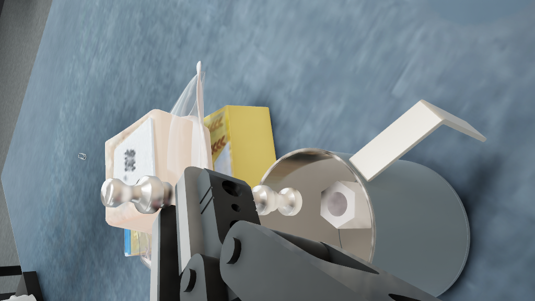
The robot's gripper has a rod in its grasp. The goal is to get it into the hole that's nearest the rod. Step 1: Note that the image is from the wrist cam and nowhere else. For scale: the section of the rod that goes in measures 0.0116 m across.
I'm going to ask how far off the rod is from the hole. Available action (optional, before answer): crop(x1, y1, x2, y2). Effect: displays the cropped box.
crop(210, 81, 430, 301)
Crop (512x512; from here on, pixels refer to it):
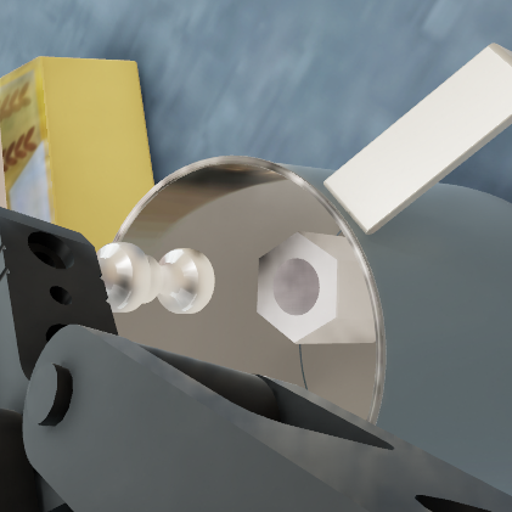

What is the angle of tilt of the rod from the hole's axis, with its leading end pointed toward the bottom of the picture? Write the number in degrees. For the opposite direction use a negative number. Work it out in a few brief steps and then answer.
Leading end at (192, 281)
20 mm back along its center line: (112, 277)
If it were straight, that would be at (111, 276)
The difference has a component of 0.5 px toward the bottom of the picture
At about 6.1 px/mm, that's 0.5 / 6.1 = 0.1 mm
Its back end leans asin(0.1 / 20) = 0° that way
Answer: 0

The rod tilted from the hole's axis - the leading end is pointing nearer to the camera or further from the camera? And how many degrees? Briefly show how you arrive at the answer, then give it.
Leading end at (192, 281)
20 mm back along its center line: (112, 277)
If it were straight, that would be at (111, 276)
The difference has a component of 0.3 px nearer to the camera
At about 4.17 px/mm, that's 0.3 / 4.17 = 0.1 mm
Its back end leans asin(0.1 / 20) = 0° that way
Answer: 0°

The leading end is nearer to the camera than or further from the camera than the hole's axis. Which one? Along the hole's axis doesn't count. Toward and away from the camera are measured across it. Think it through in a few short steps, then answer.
Leading end at (192, 281), hole at (295, 286)
Gap along the axis ≈ 44.3 mm
Pushed straight in, it lands at (331, 289)
Its miss has a component of 36.0 px nearer to the camera
Scale that way ≈ 3.89 px/mm
Offset = 36.0 / 3.89 = 9.3 mm
Answer: nearer
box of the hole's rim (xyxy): [273, 258, 319, 315]
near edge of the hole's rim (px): (319, 288)
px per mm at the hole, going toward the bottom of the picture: 4.6
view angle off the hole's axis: 36°
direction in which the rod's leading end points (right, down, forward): [0.71, 0.12, 0.70]
